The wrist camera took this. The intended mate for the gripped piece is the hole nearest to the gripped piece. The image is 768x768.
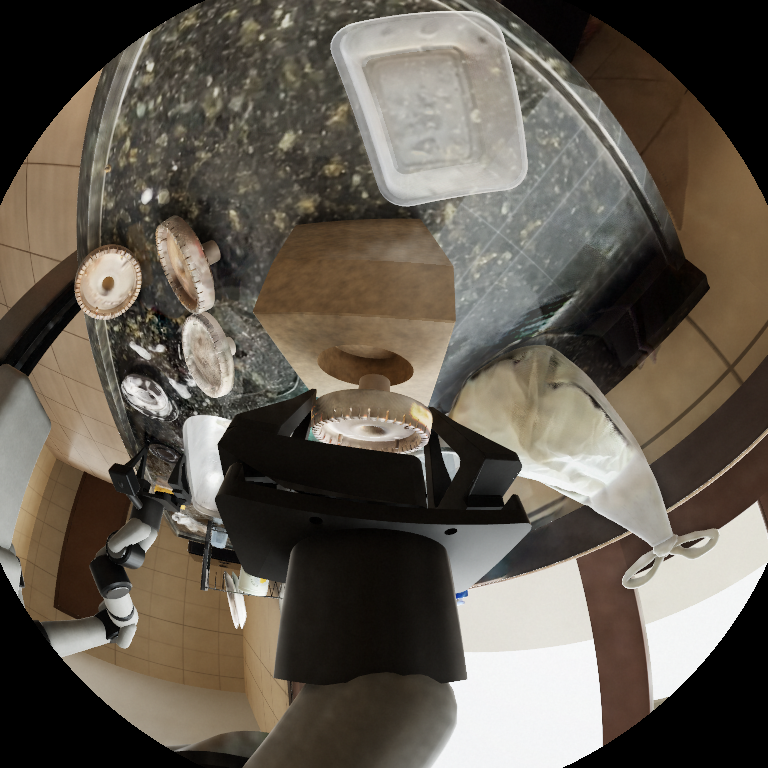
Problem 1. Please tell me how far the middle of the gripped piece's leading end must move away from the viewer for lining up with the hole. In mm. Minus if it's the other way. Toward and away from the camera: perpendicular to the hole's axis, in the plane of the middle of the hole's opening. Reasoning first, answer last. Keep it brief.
Leading end at (374, 381), hole at (365, 368)
Gap along the axis ≈ 7.2 mm
Pushed straight in, it lands at (376, 370)
Its miss has a component of 0.6 px away from the viewer
Scale that way ≈ 0.65 px/mm
Offset = 0.6 / 0.65 = 0.9 mm
Answer: -0.9
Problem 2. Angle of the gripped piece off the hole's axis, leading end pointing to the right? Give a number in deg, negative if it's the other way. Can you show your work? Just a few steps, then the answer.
Leading end at (374, 381)
30 mm back along its center line: (370, 426)
If it were straight, that would be at (369, 428)
The difference has a component of 1.3 px to the right
At about 1.73 px/mm, that's 1.3 / 1.73 = 0.8 mm
Its back end leans asin(0.8 / 30) = 2° that way, so its leading end points to the left
Answer: -2
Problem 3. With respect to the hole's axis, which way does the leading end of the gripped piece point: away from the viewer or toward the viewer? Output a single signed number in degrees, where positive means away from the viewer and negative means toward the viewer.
8
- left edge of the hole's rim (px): (317, 362)
